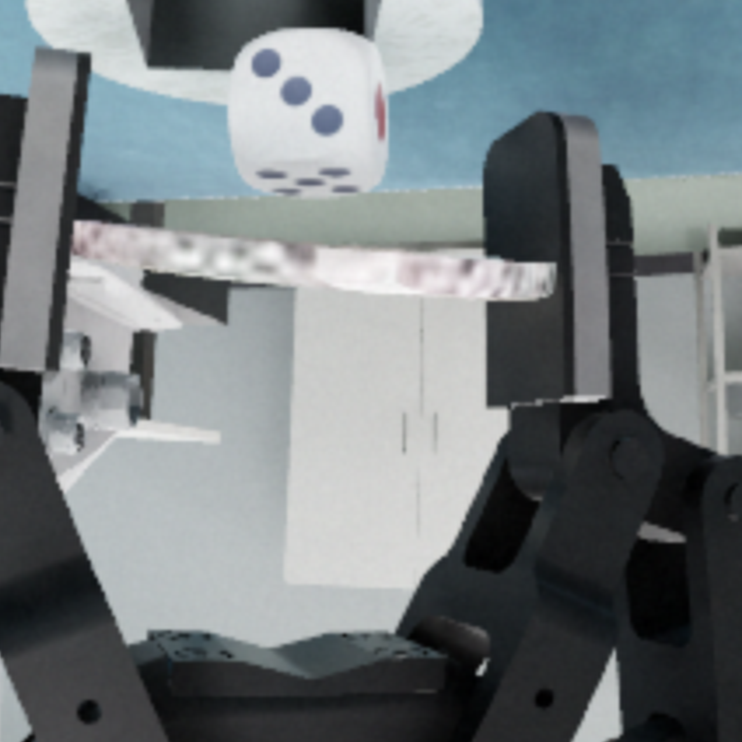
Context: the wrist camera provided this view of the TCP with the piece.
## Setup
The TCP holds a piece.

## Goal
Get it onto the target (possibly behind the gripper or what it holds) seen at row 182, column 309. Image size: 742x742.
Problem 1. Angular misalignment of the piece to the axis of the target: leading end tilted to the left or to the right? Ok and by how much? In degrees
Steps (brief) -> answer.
Leading end at [310, 243]
10 mm back along its center line: [302, 325]
If it were straight, that would be at [308, 324]
The difference has a component of 5.2 px to the left
At about 8.28 px/mm, that's 5.2 / 8.28 = 0.6 mm
Its tail end leans asin(0.6 / 10) = 3° that way, so its leading end points to the right
Final answer: 3 degrees right
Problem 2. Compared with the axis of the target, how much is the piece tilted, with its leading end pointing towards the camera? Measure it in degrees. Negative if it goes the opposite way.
13
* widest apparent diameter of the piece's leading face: 493 px
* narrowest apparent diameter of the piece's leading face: 5 px
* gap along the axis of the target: 7.6 mm
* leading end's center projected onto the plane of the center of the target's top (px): [312, 183]
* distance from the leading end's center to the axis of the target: 0.6 mm
